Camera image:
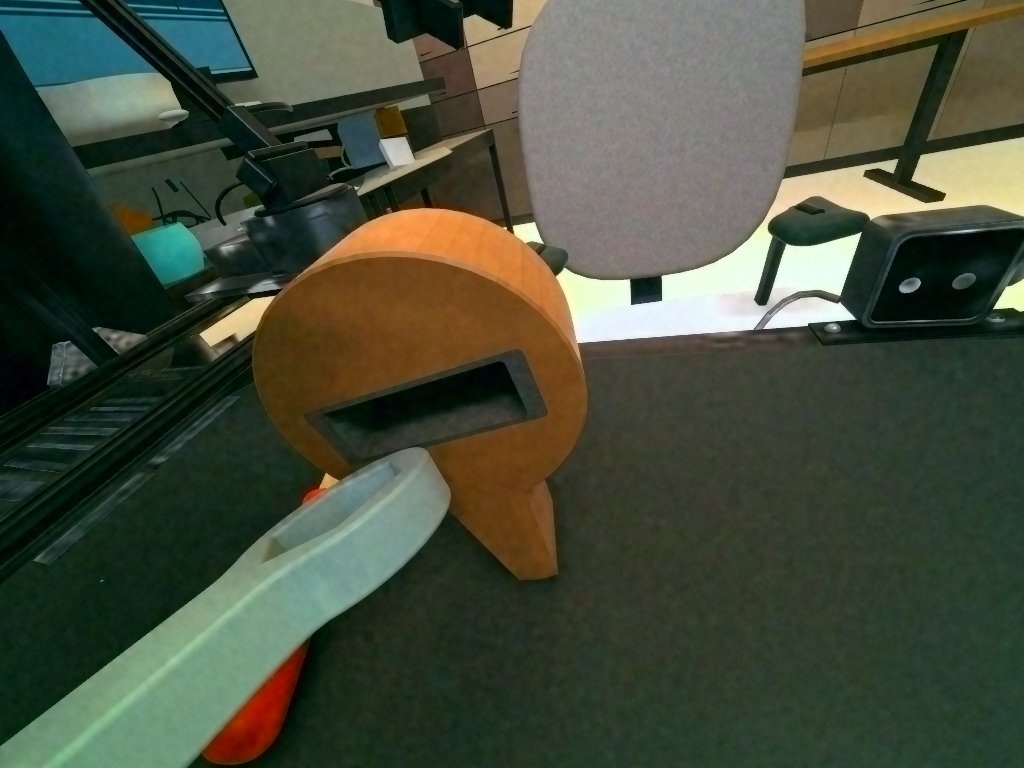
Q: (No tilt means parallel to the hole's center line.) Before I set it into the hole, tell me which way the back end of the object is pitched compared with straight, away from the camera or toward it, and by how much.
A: Toward the camera by 3°
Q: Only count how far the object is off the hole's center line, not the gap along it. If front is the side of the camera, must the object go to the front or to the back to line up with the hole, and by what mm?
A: To the front, 14.1 mm.
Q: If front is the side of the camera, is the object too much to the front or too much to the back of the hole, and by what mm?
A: Too much to the back, 14.1 mm.
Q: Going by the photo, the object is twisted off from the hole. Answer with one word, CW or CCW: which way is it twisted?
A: CCW
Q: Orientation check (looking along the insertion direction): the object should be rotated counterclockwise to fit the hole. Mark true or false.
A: False
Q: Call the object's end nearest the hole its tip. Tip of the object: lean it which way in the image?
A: Left
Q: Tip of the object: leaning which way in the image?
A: Right
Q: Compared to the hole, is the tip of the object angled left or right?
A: Right.
